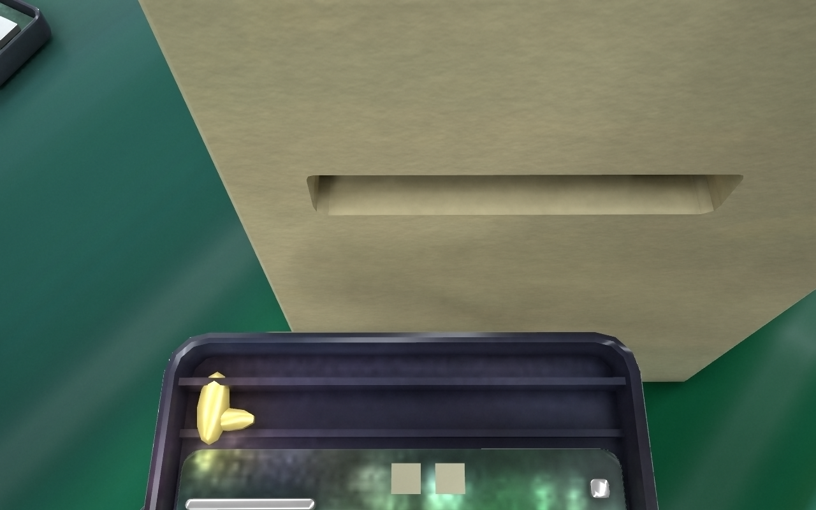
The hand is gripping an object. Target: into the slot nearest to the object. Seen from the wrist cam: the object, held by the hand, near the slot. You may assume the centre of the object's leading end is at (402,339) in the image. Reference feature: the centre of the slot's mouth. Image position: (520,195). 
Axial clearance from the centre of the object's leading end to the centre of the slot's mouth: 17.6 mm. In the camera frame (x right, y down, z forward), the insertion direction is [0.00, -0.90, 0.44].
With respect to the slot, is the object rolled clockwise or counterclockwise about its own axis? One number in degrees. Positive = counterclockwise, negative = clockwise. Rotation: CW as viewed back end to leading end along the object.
1

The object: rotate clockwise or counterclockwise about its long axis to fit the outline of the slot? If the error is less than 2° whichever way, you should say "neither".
neither

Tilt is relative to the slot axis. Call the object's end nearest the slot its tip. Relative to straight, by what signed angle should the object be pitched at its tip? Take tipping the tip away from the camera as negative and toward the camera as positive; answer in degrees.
-4°

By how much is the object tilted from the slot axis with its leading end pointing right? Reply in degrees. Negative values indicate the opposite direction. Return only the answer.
1

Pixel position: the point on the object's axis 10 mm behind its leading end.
(402,430)

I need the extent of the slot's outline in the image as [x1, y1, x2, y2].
[305, 174, 747, 215]

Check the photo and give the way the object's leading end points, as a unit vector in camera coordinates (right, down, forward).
[0.00, -0.93, 0.38]

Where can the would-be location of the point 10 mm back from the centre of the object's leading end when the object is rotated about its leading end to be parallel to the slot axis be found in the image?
(402,429)

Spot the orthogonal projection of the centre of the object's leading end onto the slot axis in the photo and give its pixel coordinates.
(532,333)

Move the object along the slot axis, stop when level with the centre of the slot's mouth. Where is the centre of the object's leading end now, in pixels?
(402,204)
